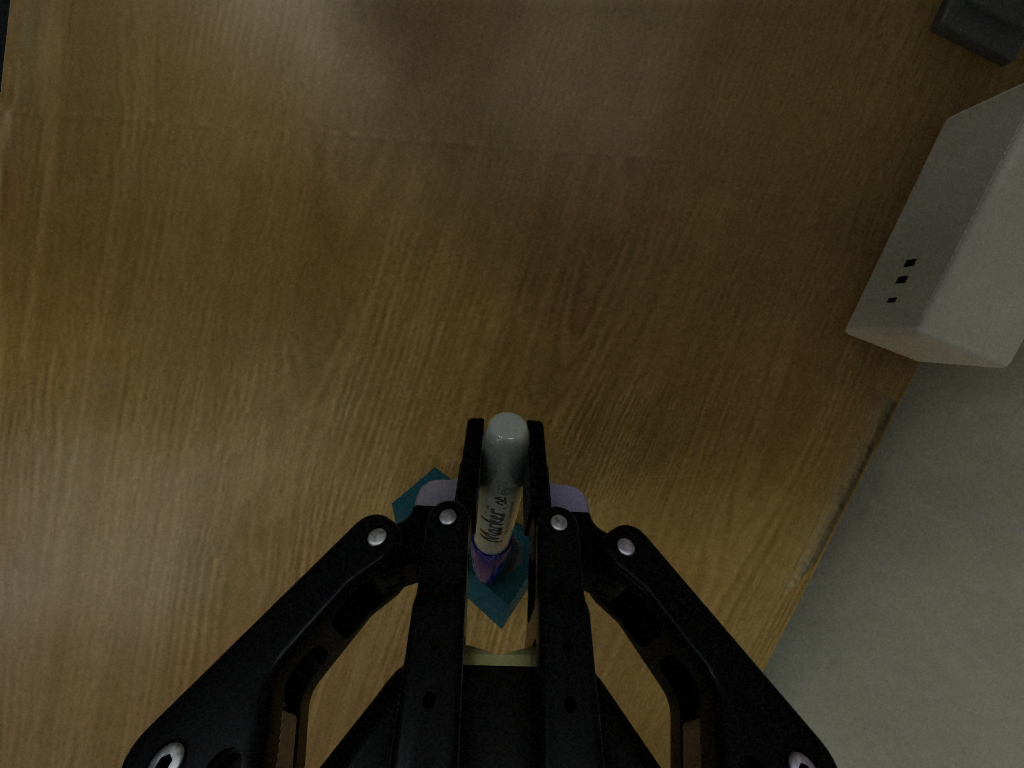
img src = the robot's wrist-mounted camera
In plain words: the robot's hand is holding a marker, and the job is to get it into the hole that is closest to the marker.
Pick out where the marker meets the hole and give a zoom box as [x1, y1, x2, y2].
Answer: [410, 470, 570, 630]
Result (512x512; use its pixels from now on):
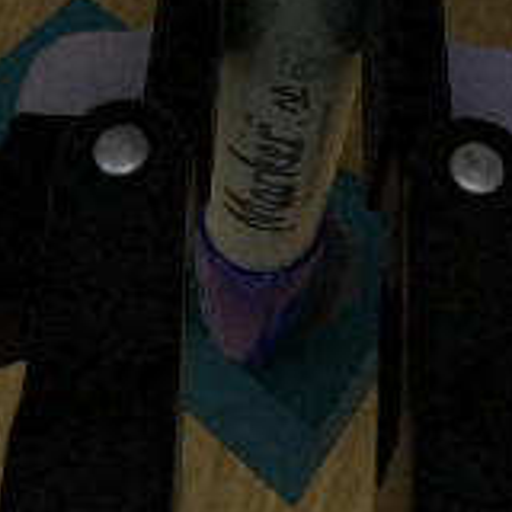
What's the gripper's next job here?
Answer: Move the marker 5.4 mm right and 13.5 mm farther from the camera. Then guide it straight in.
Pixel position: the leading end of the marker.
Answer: (247, 319)
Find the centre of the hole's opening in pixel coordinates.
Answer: (285, 258)
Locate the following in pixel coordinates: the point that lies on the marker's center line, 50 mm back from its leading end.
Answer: (264, 194)
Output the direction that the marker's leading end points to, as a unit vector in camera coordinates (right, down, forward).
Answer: [-0.10, 0.75, 0.65]
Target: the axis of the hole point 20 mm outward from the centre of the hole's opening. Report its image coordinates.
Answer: (295, 209)
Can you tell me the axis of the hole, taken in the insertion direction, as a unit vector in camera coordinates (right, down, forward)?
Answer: [-0.11, 0.77, 0.63]
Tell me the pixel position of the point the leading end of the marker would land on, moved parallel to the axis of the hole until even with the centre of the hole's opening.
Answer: (246, 325)
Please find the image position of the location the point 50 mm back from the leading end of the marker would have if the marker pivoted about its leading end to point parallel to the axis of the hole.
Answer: (267, 184)
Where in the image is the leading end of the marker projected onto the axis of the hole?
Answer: (287, 252)
